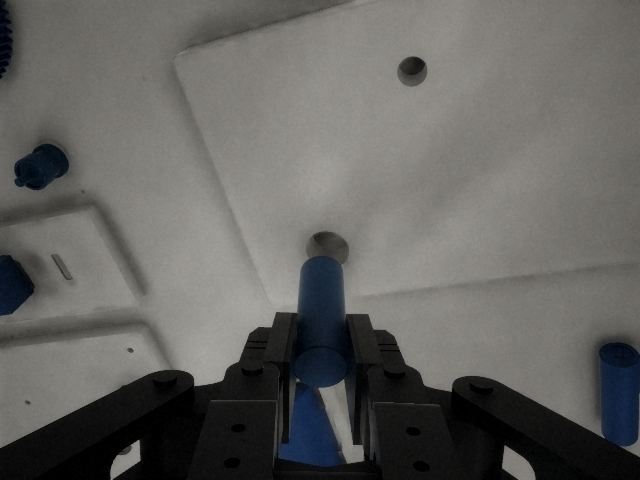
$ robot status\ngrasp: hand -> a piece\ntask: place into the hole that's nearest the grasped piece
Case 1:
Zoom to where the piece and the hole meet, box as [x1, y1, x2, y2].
[180, 180, 430, 430]
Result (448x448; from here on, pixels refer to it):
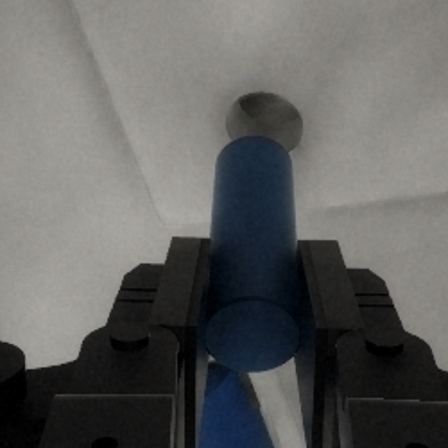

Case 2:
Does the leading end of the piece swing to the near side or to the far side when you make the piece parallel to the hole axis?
near side

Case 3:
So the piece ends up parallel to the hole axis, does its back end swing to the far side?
yes

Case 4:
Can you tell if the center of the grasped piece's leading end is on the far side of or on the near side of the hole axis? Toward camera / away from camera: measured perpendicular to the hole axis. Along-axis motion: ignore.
far side

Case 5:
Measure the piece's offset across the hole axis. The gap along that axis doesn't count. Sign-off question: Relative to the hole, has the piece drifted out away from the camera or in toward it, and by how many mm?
Out away from the camera, 2.3 mm

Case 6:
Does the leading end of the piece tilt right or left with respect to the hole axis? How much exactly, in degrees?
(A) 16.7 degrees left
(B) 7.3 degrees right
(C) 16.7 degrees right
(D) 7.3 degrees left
D

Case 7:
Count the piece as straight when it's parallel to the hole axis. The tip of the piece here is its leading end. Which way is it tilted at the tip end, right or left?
left
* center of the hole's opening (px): (264, 126)
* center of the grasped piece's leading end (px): (253, 167)
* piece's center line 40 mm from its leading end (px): (253, 294)
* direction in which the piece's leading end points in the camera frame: [0.01, -0.47, 0.88]
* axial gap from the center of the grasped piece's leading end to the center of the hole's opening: 12.4 mm
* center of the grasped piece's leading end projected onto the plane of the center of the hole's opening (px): (262, 134)
